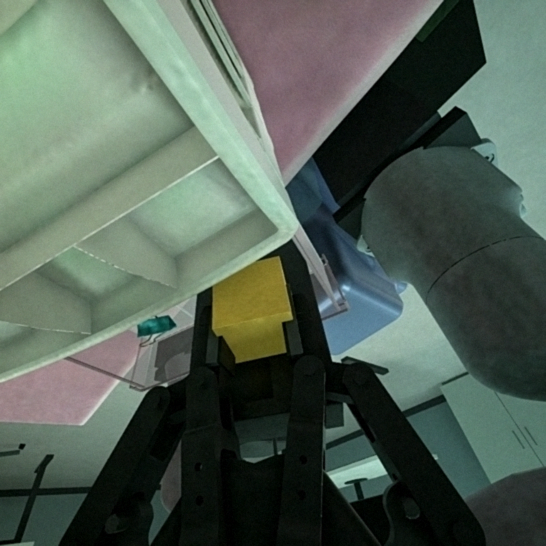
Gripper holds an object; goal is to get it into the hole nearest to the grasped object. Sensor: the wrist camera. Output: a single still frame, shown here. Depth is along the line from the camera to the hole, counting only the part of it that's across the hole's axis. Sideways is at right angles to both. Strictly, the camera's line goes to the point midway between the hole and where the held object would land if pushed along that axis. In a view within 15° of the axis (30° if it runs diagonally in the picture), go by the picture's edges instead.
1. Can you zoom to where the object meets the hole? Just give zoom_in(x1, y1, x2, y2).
zoom_in(130, 220, 360, 450)
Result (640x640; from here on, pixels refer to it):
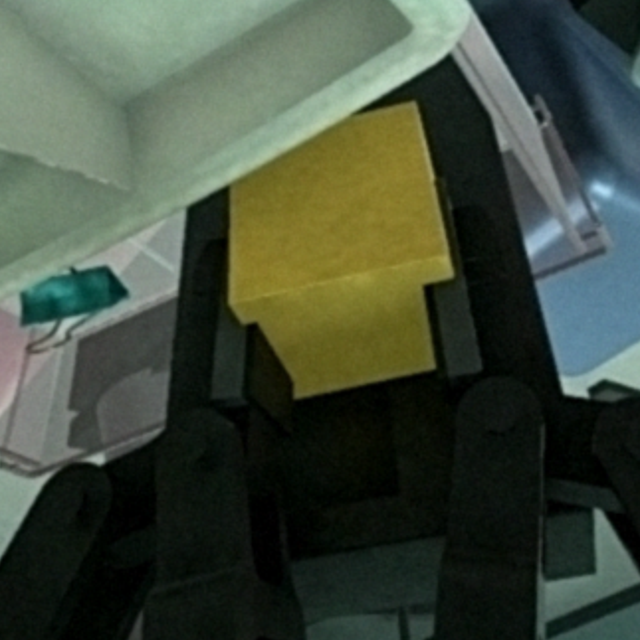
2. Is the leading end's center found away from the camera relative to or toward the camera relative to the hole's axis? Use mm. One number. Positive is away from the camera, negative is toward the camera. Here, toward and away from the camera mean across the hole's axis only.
11
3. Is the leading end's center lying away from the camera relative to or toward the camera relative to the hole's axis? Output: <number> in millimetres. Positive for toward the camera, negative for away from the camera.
-11
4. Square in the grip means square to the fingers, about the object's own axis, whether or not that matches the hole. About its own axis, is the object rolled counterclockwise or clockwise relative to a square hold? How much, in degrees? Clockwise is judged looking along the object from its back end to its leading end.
counterclockwise, 5.9°
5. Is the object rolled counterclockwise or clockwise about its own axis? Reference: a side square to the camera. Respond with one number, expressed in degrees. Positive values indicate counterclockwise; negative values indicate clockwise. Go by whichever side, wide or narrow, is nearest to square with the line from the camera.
-12.6
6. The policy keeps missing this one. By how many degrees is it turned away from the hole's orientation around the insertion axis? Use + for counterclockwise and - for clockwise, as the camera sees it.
1.7°
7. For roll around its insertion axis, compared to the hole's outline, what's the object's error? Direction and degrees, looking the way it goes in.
Counterclockwise 1.7°
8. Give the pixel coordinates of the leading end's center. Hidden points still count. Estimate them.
(373, 300)
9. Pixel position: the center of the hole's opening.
(294, 411)
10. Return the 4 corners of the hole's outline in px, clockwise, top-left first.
(206, 343), (380, 309), (399, 494), (193, 530)
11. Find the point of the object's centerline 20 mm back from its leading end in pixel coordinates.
(350, 244)
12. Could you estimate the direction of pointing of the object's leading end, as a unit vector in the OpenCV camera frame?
[0.19, 0.65, 0.73]
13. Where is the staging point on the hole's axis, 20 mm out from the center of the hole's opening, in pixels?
(260, 363)
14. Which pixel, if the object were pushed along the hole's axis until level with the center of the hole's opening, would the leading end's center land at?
(375, 307)
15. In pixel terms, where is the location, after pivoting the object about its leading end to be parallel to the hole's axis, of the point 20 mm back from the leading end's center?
(349, 244)
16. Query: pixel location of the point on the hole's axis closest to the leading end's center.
(290, 406)
